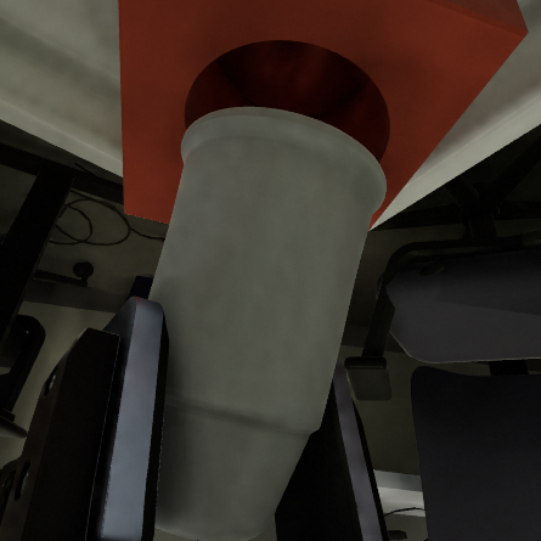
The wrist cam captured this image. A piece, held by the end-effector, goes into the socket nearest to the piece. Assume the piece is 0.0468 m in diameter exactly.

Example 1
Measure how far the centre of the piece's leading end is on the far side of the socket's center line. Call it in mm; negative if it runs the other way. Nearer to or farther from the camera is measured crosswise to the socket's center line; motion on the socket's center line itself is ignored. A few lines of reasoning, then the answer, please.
Leading end at (284, 171), socket at (286, 136)
Gap along the axis ≈ 9.3 mm
Pushed straight in, it lands at (287, 143)
Its miss has a component of 6.9 px away from the camera
Scale that way ≈ 3.17 px/mm
Offset = 6.9 / 3.17 = 2.2 mm
So: 2.2

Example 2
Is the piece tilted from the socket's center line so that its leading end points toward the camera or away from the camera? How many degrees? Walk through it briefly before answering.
If it were straight, the piece would be seen about 47° from end-on
It's seen about 62° from end-on
Its back end leans 62 - 47 = 15° away from the camera, so its leading end points toward the camera
So: toward, 15°

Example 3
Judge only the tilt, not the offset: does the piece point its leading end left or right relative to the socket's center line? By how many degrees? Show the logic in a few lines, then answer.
Leading end at (284, 171)
50 mm back along its center line: (226, 394)
If it were straight, that would be at (258, 390)
The difference has a component of 33.6 px left
At about 5.51 px/mm, that's 33.6 / 5.51 = 6.1 mm
Its back end leans asin(6.1 / 50) = 7° that way, so its leading end points right
So: right, 7°
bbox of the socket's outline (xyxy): [185, 40, 390, 201]
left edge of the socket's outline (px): (184, 123)
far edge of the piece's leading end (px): (281, 212)
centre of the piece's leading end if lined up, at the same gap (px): (282, 164)
